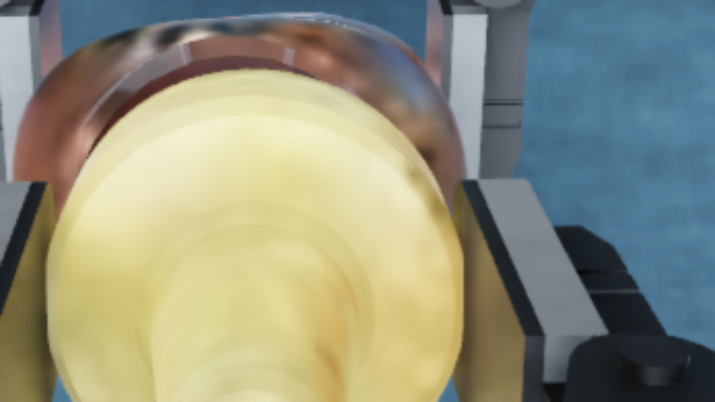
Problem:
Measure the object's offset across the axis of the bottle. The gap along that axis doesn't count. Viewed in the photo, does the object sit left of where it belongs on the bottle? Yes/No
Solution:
No
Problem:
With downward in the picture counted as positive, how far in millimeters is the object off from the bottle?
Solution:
+3 mm
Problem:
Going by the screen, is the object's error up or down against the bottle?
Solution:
The error is down on the screen.
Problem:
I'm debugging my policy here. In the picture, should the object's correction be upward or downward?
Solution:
Upward
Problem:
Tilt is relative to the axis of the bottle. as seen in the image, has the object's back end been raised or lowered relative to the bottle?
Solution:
it's been lowered.
